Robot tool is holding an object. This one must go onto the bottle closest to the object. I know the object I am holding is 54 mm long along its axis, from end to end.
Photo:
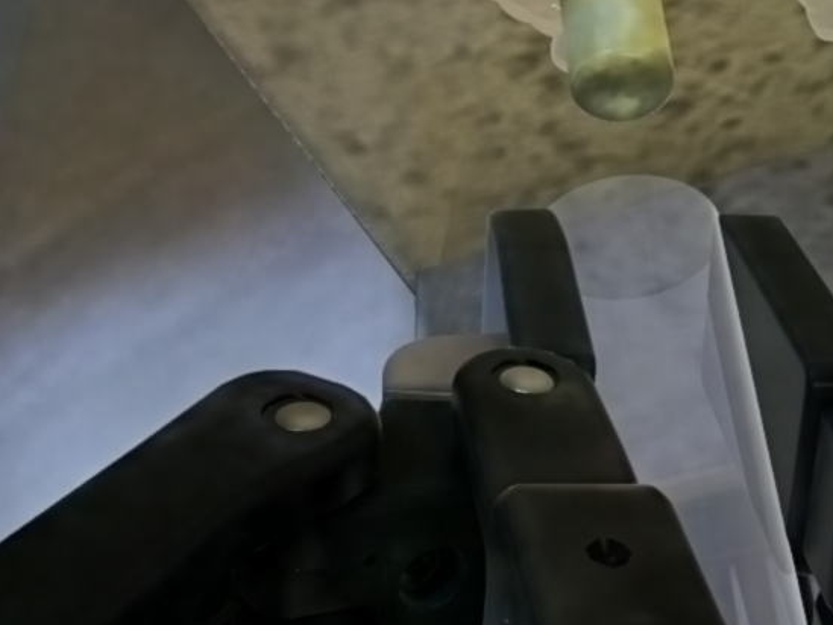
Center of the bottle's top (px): (623, 90)
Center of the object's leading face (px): (625, 239)
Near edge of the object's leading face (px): (616, 174)
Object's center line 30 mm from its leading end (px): (663, 470)
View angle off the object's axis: 49°
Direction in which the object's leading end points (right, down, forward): [0.01, -0.67, 0.74]
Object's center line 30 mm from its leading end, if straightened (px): (656, 473)
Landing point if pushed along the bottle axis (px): (613, 145)
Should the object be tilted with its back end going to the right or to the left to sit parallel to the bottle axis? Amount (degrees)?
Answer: Left, 1°
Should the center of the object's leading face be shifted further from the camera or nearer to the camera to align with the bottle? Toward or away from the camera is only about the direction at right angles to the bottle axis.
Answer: Nearer
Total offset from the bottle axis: 9 mm
